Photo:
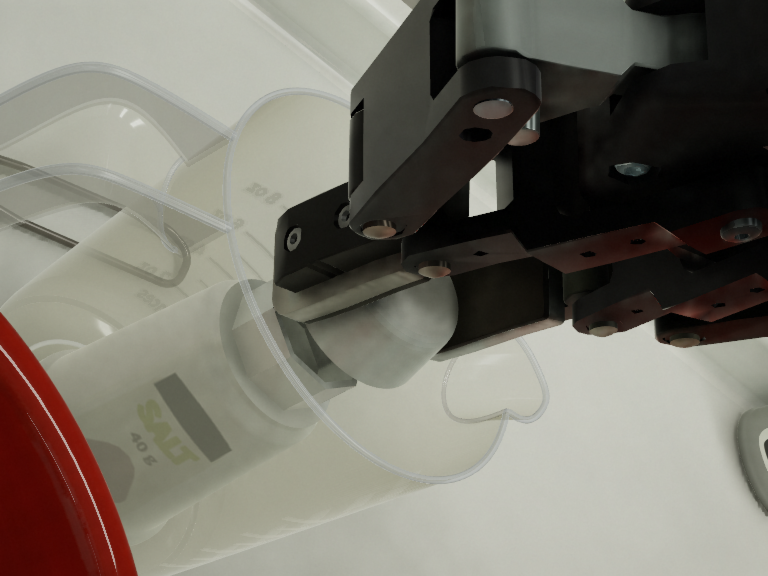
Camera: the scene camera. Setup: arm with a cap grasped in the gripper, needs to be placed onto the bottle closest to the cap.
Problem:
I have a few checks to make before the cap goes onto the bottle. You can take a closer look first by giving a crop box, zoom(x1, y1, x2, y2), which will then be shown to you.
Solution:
zoom(250, 190, 500, 440)
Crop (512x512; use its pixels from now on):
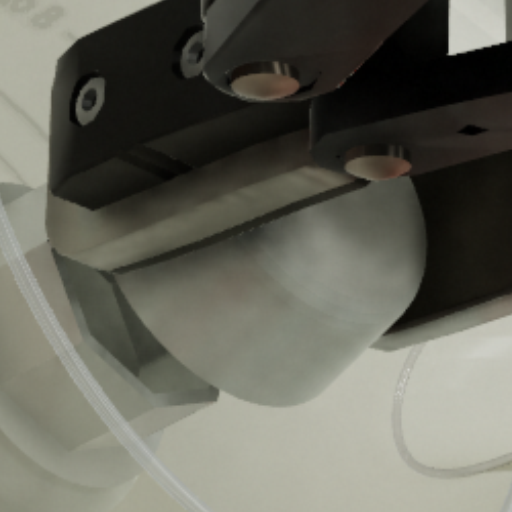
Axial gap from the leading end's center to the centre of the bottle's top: 6 mm
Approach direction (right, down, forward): [-0.75, 0.40, 0.52]
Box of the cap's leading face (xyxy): [91, 116, 345, 407]
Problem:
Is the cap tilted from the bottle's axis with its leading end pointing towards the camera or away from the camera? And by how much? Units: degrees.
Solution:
2.9° away
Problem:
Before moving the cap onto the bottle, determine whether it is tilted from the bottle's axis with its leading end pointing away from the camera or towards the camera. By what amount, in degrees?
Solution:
2.9° away
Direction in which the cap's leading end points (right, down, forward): [-0.66, 0.50, 0.56]
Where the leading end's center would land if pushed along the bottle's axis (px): (174,284)
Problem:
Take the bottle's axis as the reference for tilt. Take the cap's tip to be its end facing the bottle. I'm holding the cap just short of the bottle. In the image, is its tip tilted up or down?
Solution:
Down
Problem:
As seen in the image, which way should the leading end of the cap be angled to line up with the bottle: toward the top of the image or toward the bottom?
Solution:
top
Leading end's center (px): (221,259)
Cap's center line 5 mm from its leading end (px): (255,233)
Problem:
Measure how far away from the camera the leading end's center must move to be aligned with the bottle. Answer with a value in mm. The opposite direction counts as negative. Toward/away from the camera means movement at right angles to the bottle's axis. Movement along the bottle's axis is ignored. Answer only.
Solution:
-5
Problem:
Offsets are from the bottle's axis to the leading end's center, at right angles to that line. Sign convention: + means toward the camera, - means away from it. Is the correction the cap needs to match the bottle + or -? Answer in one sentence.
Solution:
The correction is +.
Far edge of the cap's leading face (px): (303,214)
